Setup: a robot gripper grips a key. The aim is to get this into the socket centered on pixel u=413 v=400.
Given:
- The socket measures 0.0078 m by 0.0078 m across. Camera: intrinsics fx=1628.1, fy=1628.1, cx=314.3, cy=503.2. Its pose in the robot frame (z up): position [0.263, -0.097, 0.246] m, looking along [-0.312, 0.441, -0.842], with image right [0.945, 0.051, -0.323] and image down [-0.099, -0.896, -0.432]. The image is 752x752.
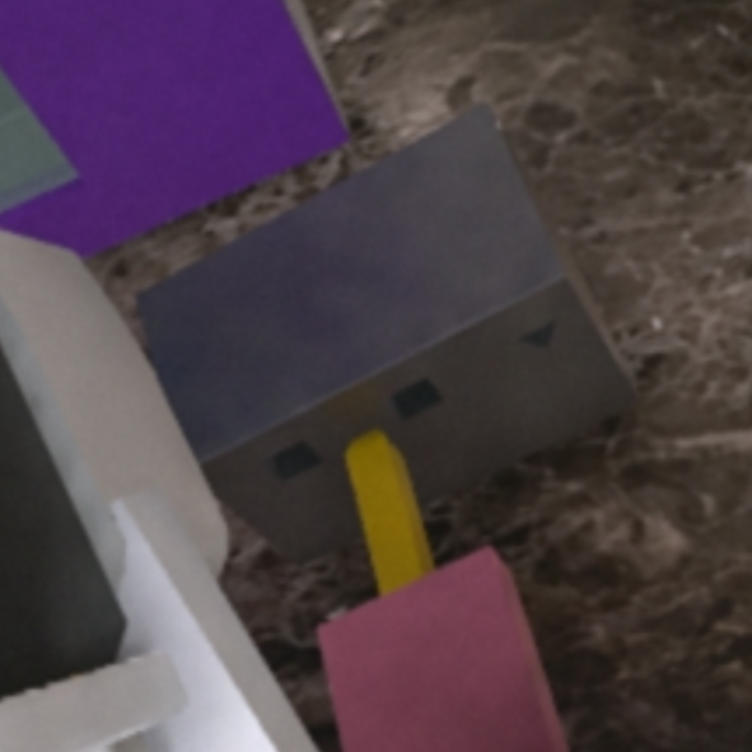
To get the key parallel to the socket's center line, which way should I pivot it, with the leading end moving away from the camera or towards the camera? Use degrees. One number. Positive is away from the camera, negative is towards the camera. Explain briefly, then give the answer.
If it were straight, the key would be seen about 57° from end-on
It's seen about 48° from end-on
Its tail end leans 57 - 48 = 9° towards the camera, so its leading end points away from the camera
Answer: -9

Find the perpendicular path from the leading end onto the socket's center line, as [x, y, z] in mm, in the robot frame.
[8.1, 2.8, 0.6]

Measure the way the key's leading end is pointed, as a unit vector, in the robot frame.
[-0.29, 0.94, -0.17]

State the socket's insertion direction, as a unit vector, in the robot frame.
[-0.33, 0.95, 0.00]

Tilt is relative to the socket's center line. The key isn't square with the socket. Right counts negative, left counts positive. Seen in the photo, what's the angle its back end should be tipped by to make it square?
-3°

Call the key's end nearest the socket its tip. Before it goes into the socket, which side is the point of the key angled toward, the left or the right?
It's angled toward the right.

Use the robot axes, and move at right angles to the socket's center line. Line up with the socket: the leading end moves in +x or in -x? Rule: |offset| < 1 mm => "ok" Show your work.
Move right ≈ 8.5 mm, along [0.94, 0.32, -0.11]
Move away from the camera ≈ -1.5 mm, along [-0.10, -0.03, -0.99]
x: 8.5 × 0.94 + -1.5 × -0.1 = 8.1 mm
Answer: +x
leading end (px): (370, 442)
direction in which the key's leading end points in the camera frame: [-0.17, -0.74, 0.65]
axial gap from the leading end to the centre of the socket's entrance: 3.7 mm
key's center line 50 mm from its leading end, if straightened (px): (470, 728)
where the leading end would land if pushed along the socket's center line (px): (364, 423)
